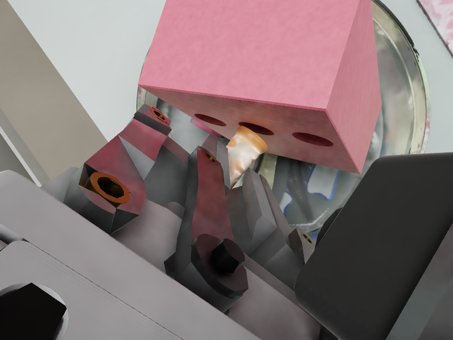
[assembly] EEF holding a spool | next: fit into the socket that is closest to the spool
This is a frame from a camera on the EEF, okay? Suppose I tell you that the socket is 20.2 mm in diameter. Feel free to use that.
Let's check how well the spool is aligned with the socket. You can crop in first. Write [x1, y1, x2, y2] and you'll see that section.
[190, 90, 290, 190]
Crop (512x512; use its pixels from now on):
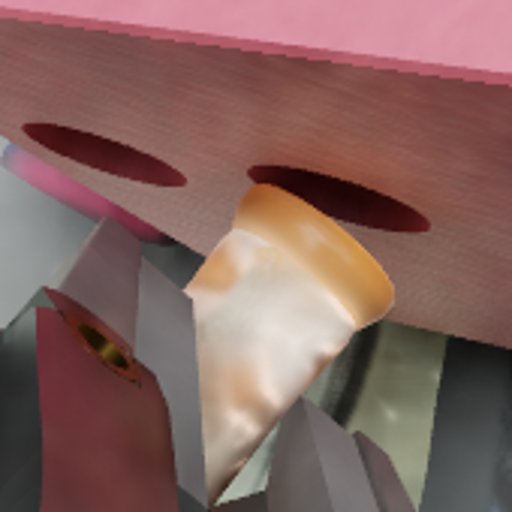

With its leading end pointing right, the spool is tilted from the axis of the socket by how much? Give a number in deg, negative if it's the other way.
21

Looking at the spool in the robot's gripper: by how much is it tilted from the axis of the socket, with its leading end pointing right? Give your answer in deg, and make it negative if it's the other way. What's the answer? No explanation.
21

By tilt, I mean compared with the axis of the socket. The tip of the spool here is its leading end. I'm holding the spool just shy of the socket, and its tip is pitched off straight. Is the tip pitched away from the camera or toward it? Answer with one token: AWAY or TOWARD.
AWAY

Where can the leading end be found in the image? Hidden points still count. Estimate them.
[325, 241]

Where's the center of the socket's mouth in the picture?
[338, 200]

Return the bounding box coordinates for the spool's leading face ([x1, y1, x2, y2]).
[253, 179, 399, 301]

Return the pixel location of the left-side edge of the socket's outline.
[246, 171]

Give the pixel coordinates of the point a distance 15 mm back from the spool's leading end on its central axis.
[236, 350]

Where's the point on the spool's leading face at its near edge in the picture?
[334, 220]

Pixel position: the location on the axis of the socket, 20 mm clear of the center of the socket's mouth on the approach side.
[281, 379]

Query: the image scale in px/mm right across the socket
9.5

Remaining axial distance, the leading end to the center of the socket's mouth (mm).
4.6 mm

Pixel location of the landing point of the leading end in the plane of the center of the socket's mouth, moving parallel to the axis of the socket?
[338, 200]
